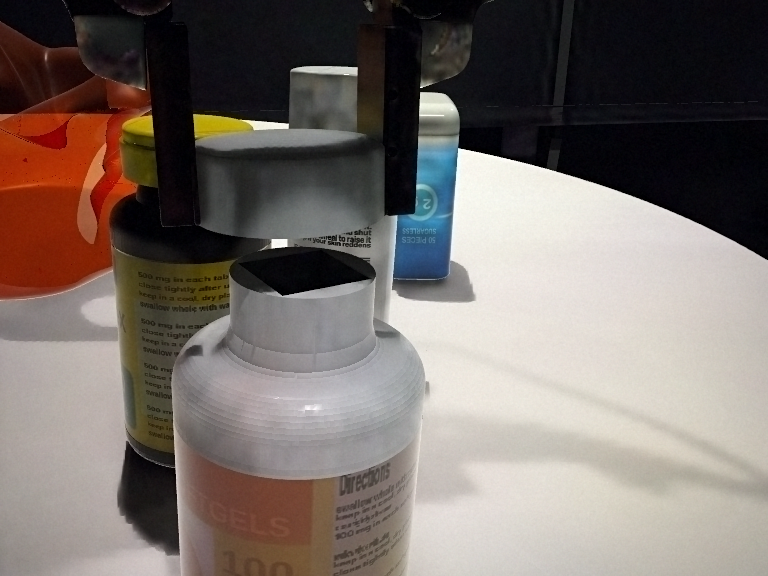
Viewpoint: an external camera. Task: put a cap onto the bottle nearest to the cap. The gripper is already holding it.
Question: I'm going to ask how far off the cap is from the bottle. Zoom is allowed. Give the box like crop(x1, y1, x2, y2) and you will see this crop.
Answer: crop(160, 40, 460, 340)
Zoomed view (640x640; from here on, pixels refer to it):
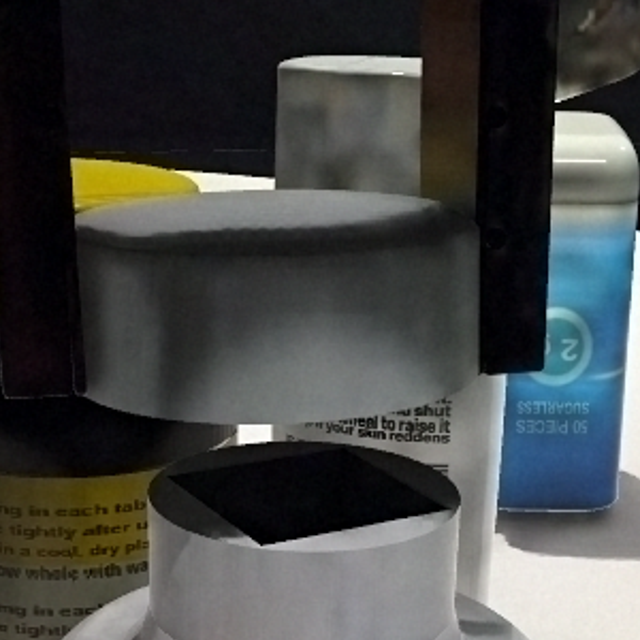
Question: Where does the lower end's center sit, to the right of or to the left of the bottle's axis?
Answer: Left
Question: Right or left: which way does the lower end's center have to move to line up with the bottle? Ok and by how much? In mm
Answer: 3 mm right
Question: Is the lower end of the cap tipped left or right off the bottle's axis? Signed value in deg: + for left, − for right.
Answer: -3
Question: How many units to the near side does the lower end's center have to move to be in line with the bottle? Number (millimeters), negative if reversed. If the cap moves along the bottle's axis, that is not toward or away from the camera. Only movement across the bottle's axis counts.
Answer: 2
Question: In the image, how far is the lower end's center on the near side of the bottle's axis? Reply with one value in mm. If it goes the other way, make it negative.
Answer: -2
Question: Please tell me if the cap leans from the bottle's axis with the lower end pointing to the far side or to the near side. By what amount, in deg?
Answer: 2° to the near side
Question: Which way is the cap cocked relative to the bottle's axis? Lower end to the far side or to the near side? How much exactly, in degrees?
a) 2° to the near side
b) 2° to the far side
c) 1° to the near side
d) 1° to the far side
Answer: a
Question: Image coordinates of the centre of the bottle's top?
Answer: [306, 491]
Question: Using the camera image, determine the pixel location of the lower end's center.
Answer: [278, 367]
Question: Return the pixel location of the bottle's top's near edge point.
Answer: [306, 552]
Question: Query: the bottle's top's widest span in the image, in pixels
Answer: 312
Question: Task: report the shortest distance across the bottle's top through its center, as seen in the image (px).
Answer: 110
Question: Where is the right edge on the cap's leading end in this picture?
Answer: [478, 363]
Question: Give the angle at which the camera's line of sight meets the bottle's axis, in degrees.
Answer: 69
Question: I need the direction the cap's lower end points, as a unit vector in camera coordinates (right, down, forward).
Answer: [0.00, 0.94, 0.34]
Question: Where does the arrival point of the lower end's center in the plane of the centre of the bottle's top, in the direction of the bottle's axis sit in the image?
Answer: [276, 484]
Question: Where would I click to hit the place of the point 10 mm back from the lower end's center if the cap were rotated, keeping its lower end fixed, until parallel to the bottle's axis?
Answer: [279, 266]
